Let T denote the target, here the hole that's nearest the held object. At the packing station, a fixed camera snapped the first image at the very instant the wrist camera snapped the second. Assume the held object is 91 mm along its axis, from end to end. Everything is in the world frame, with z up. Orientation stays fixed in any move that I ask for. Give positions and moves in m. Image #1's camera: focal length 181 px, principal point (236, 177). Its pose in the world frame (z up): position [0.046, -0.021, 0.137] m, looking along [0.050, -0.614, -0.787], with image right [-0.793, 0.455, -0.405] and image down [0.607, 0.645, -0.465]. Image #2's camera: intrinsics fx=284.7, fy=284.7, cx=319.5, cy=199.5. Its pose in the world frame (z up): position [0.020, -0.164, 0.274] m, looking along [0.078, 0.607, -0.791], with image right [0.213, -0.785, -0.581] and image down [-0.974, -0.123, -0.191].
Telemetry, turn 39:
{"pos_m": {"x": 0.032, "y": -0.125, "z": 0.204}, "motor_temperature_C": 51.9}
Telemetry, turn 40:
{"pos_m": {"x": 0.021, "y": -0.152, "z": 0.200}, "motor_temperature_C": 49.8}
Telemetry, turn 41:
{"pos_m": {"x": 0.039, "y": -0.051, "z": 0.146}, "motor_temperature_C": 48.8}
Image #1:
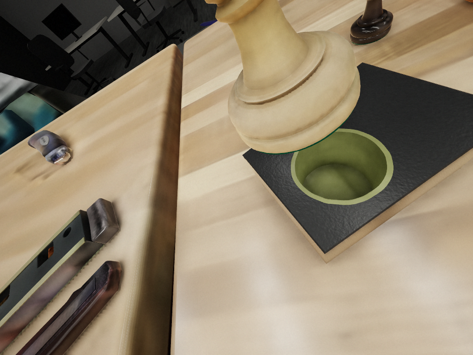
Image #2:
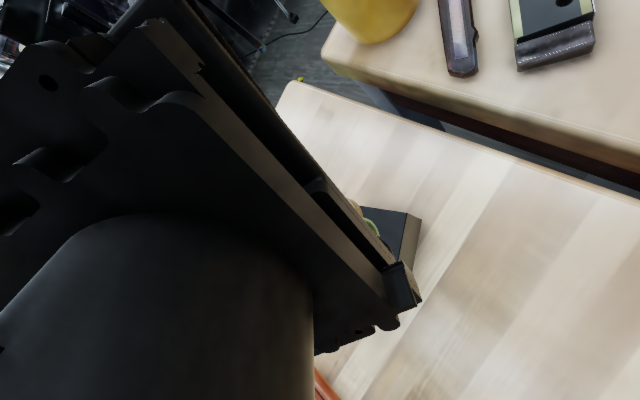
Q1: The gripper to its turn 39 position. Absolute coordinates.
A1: {"x": 0.032, "y": -0.125, "z": 0.204}

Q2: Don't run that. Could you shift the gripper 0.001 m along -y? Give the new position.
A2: {"x": 0.039, "y": -0.052, "z": 0.146}
